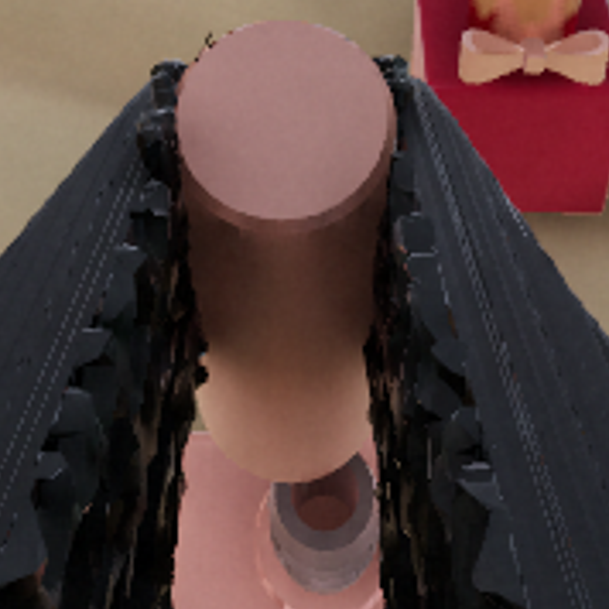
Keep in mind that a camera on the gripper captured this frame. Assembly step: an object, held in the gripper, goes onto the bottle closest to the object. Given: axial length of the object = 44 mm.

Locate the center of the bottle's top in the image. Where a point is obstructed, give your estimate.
(324, 491)
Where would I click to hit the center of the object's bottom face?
(290, 369)
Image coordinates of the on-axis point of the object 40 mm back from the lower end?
(283, 143)
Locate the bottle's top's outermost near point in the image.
(326, 553)
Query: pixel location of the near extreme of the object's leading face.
(290, 483)
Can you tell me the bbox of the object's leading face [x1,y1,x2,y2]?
[195, 270, 385, 482]
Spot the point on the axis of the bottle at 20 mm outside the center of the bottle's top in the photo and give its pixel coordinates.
(324, 390)
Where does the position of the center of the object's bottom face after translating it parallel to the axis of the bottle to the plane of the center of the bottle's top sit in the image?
(293, 474)
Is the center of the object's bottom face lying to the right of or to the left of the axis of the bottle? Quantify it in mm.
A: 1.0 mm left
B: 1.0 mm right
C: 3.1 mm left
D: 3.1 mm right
C
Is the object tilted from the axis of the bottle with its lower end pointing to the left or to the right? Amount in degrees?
0°
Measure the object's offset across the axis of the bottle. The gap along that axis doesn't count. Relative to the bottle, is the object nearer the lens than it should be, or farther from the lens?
Farther
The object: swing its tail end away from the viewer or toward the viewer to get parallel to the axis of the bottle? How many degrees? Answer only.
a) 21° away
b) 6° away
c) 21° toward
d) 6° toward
b
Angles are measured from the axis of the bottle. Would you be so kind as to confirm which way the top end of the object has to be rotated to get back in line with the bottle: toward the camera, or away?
Away
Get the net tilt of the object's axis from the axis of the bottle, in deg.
6°
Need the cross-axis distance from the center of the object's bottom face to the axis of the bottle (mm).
3.4 mm
